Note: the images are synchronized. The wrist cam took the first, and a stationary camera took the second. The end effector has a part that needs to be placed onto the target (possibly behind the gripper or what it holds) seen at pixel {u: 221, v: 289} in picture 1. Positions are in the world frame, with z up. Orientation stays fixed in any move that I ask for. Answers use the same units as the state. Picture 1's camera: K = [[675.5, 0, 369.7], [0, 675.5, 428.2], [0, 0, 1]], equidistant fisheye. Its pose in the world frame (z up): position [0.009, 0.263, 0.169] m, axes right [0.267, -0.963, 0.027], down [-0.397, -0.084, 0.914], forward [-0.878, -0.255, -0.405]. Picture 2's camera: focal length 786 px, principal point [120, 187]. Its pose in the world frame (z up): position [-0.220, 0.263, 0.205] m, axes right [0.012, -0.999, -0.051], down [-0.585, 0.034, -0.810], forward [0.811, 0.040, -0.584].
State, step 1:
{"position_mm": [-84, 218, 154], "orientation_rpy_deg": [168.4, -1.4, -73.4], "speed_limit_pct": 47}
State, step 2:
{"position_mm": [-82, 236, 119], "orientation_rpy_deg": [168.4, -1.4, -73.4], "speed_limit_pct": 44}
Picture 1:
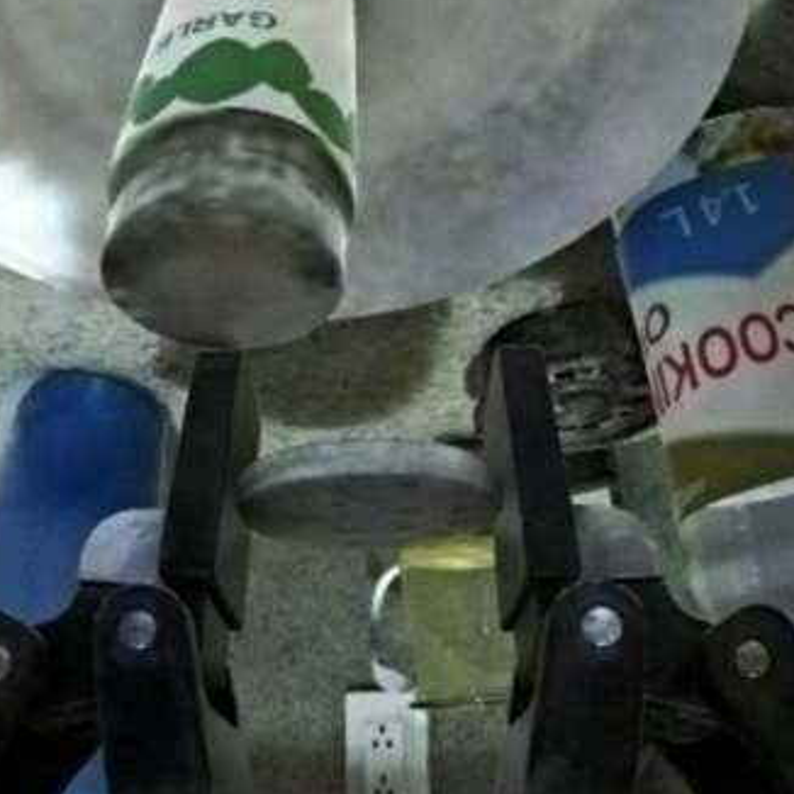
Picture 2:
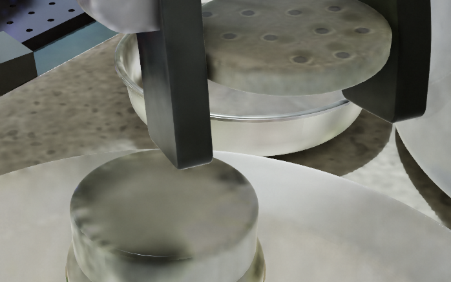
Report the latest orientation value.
[168.4, -1.4, -73.4]
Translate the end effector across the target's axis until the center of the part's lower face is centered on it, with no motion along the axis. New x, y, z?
[-84, 260, 119]
